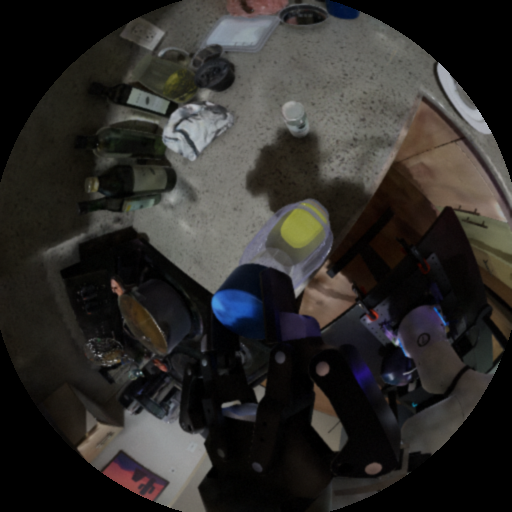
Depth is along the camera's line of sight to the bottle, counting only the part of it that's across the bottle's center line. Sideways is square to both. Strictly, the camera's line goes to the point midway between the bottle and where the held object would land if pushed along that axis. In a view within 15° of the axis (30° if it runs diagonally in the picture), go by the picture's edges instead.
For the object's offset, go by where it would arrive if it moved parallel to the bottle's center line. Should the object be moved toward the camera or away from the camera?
away from the camera
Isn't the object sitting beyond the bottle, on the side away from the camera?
No
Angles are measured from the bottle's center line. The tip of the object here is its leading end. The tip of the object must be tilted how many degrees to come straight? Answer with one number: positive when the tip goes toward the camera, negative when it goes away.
-9.7°
